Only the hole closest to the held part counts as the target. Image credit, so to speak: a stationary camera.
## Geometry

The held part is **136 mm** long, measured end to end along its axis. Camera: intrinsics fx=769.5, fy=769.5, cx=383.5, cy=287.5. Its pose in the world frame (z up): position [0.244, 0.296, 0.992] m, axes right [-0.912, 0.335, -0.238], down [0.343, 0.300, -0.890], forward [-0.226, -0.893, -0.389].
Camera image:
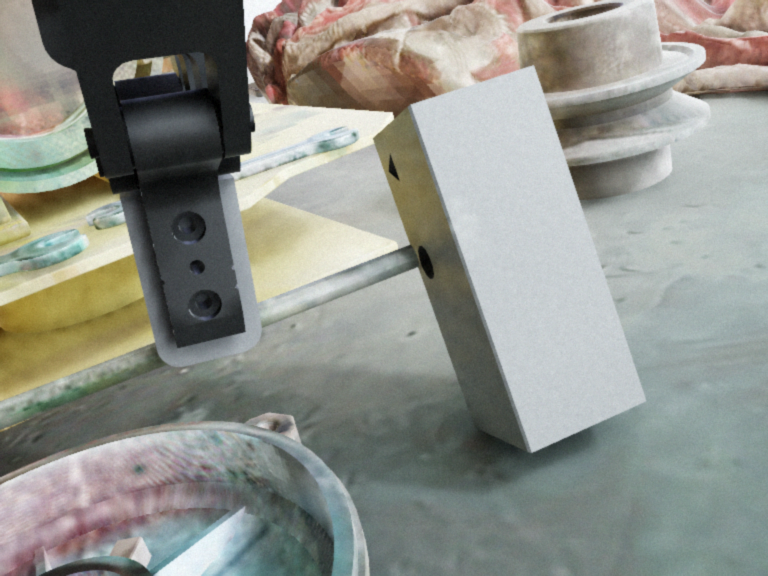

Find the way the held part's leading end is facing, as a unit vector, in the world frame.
[-1.00, 0.01, 0.02]
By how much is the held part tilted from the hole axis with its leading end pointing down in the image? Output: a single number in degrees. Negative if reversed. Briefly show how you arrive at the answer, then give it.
Leading end at x=413, y=255
50 mm back along its center line: x=212, y=333
If it were straight, that would be at x=210, y=330
The difference has a component of 3.1 px down in the image
At about 4.49 px/mm, that's 3.1 / 4.49 = 0.7 mm
Its tail end leans asin(0.7 / 50) = 1° that way, so its leading end points up in the image
So: -1
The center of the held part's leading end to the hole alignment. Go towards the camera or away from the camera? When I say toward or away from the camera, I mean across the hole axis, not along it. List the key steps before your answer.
Leading end at x=413, y=255, hole at x=425, y=262
Gap along the axis ≈ 1.7 mm
Pushed straight in, it lands at x=420, y=253
Its miss has a component of 2.1 px away from the camera
Scale that way ≈ 1.21 px/mm
Offset = 2.1 / 1.21 = 1.7 mm
So: Towards
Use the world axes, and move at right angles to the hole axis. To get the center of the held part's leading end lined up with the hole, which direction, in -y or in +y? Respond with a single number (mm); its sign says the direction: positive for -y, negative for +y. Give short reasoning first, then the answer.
Move down in the image ≈ 2.5 mm, along [0.00, 0.38, -0.92]
Move away from the camera ≈ -1.7 mm, along [0.00, -0.92, -0.38]
y: 2.5 × 0.38 + -1.7 × -0.92 = 2.5 mm
So: -2.5
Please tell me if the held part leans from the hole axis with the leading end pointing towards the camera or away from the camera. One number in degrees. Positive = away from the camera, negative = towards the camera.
-1
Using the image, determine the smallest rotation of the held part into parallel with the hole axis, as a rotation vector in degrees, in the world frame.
[0, -1, 0]
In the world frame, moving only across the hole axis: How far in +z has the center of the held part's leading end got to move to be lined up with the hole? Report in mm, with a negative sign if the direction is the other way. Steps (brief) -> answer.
Move down in the image ≈ 2.5 mm, along [0.00, 0.38, -0.92]
Move away from the camera ≈ -1.7 mm, along [0.00, -0.92, -0.38]
z: 2.5 × -0.92 + -1.7 × -0.38 = -1.7 mm
So: -1.7
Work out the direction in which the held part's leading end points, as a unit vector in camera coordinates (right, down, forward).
[0.91, -0.36, 0.21]
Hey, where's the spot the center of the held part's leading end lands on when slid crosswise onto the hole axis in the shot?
x=419, y=265
